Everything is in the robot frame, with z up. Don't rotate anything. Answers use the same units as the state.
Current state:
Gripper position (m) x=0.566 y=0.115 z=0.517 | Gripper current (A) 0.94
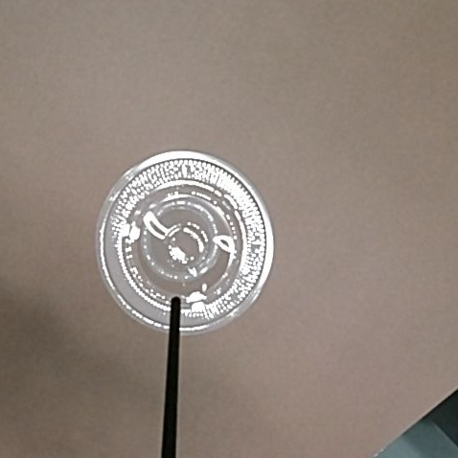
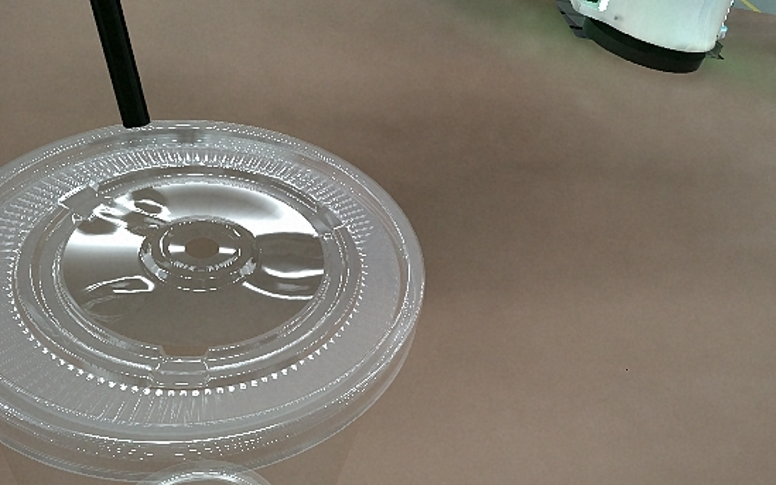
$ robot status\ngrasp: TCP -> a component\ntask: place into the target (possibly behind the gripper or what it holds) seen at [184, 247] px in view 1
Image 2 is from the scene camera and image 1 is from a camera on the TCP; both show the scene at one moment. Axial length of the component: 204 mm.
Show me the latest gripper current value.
0.94 A
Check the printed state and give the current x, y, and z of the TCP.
x=0.566 y=0.115 z=0.517
